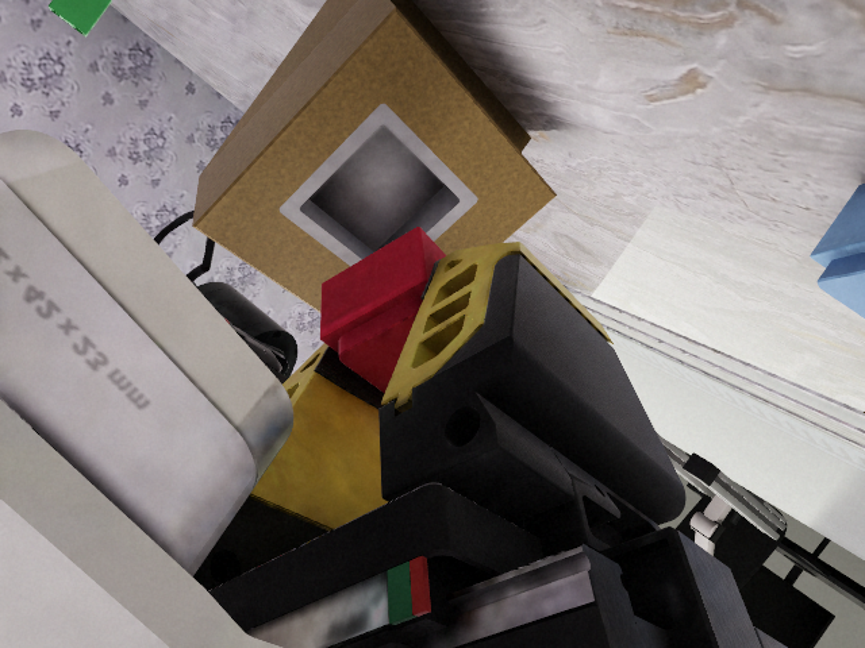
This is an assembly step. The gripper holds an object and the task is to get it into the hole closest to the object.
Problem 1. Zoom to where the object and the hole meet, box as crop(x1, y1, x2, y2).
crop(240, 80, 630, 470)
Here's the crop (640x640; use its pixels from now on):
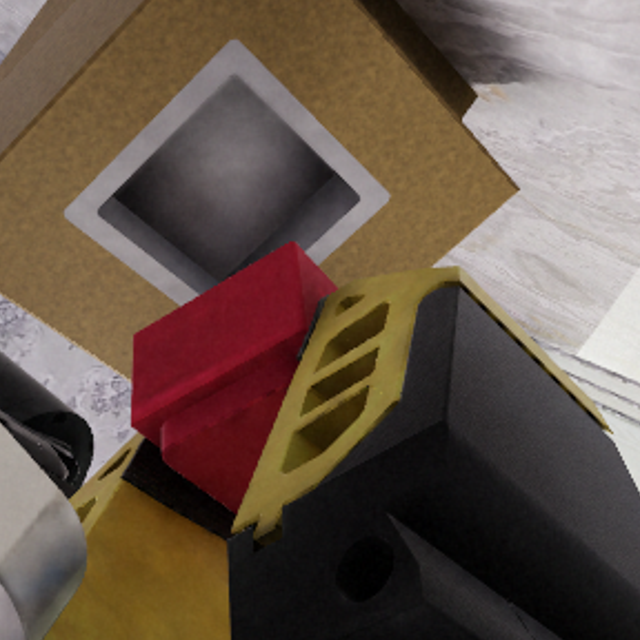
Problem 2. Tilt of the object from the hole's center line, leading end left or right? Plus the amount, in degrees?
10° right
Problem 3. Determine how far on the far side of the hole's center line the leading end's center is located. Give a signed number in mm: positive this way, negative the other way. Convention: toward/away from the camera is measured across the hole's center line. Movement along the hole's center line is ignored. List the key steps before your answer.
Leading end at x=269, y=344, hole at x=232, y=205
Gap along the axis ≈ 34.7 mm
Pushed straight in, it lands at x=233, y=244
Its miss has a component of 36.9 px to the far side
Scale that way ≈ 4.74 px/mm
Offset = 36.9 / 4.74 = 7.8 mm
Final answer: 7.8
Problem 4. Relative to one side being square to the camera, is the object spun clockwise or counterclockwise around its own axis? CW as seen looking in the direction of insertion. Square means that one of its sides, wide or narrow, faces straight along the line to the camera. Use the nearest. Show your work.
Across its leading end, its midline runs from x=193, y=386 to x=350, y=300
Square to the camera, that would run from x=172, y=353 to x=364, y=336
So it's rolled about 32° counterclockwise
Final answer: Counterclockwise
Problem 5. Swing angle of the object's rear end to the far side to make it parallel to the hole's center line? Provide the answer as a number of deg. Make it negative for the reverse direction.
-9
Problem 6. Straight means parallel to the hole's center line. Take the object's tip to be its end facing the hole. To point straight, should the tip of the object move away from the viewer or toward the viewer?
away
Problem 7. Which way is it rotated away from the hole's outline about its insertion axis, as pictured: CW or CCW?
CW
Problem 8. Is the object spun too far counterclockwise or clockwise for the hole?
Clockwise
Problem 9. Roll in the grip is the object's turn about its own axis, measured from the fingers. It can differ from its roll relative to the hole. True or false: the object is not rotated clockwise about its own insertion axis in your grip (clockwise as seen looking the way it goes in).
False
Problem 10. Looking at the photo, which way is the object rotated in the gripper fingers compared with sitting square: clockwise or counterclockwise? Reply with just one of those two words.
clockwise
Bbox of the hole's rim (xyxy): [94, 71, 362, 319]
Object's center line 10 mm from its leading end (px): x=273, y=389
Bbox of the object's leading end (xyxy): [130, 238, 400, 432]
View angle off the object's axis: 45°
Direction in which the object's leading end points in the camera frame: [-0.10, -0.75, 0.66]
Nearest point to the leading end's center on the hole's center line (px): x=269, y=302
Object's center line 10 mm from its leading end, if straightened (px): x=281, y=379
